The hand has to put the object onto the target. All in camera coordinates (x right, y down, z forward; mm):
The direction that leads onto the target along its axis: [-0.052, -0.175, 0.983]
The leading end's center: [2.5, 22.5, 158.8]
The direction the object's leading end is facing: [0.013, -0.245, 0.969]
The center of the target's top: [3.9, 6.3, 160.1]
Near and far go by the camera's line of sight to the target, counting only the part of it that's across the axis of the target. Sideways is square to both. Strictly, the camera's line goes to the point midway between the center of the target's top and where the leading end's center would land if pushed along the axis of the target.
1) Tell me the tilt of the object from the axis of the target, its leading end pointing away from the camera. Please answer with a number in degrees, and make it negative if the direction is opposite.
-3
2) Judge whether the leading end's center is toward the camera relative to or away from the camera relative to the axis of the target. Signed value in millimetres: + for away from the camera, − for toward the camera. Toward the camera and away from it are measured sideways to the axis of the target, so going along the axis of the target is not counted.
14.8
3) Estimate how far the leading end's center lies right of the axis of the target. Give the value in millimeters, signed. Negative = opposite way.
-5.6
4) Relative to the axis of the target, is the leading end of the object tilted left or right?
right
